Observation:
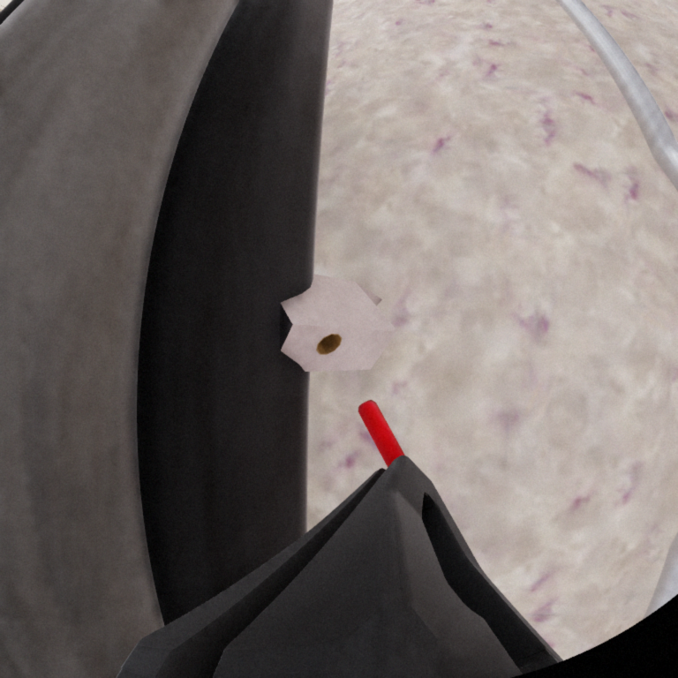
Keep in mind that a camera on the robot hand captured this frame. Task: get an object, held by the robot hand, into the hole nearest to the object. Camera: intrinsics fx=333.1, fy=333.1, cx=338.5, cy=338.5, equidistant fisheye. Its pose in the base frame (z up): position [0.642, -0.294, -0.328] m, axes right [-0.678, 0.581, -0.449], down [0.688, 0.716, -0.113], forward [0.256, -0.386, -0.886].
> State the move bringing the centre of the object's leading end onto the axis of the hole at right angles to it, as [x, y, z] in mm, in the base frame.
[-1.6, -0.6, 2.5]
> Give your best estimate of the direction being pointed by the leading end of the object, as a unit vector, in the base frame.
[-0.15, -0.99, -0.08]
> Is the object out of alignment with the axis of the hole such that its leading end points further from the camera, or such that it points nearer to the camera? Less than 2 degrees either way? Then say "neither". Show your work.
If it were straight, the object would be seen about 65° from end-on
It's seen about 77° from end-on
Its rear end leans 77 - 65 = 12° further from the camera, so its leading end points nearer to the camera
So: Nearer
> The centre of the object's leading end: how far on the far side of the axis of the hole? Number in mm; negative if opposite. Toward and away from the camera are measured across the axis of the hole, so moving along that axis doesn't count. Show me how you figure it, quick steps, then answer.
Leading end at (364,402), hole at (329,344)
Gap along the axis ≈ 23.7 mm
Pushed straight in, it lands at (330,349)
Its miss has a component of 5.0 px further from the camera
Scale that way ≈ 1.72 px/mm
Offset = 5.0 / 1.72 = 2.9 mm
So: 2.9
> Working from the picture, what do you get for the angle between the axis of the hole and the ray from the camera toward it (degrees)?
54 degrees
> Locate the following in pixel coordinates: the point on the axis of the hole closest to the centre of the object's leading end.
(363,397)
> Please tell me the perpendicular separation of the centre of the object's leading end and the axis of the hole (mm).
3.0 mm
